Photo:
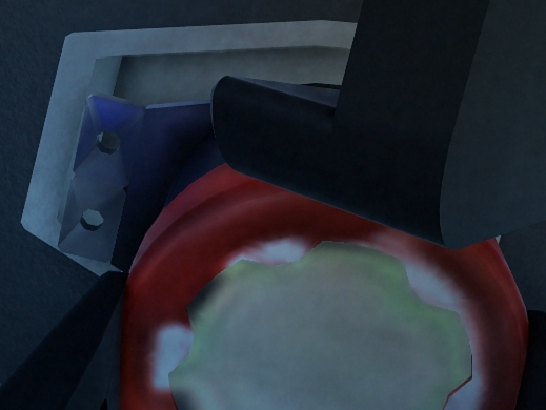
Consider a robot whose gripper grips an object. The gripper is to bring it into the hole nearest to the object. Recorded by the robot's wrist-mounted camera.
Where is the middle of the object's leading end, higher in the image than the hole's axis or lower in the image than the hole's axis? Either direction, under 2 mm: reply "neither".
Lower
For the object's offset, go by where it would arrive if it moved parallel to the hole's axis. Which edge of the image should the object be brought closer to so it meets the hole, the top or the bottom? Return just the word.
top
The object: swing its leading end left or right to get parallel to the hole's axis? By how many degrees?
1 degree left
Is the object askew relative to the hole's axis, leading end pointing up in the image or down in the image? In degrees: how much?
13 degrees up
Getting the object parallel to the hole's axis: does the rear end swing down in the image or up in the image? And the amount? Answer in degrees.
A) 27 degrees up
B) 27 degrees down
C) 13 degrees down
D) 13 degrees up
D
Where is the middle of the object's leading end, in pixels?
(272, 220)
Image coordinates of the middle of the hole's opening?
(271, 192)
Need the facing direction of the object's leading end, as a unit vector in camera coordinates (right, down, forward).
[0.01, -0.35, 0.94]
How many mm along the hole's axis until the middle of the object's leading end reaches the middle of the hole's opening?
Unclear from nearly end-on: about 2 to 18 mm. A side view would settle it.
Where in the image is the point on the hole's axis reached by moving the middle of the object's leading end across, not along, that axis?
(270, 203)
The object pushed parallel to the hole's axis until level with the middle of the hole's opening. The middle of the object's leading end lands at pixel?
(273, 208)
